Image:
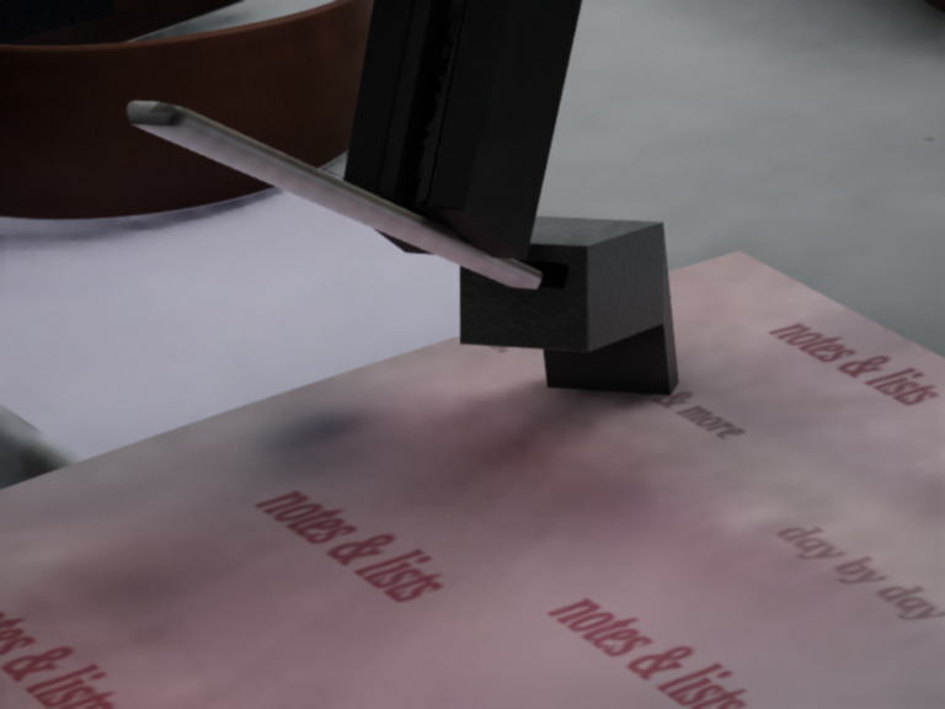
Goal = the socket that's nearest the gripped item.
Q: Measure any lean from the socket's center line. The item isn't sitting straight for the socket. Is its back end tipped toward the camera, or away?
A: Toward
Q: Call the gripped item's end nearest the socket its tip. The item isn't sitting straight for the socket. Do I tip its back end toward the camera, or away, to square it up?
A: Away
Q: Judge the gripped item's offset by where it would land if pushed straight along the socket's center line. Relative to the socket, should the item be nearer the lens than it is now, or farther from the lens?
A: Nearer
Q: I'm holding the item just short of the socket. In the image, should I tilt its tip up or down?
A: Up
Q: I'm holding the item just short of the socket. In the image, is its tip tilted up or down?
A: Down
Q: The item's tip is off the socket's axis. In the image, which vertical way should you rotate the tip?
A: Up
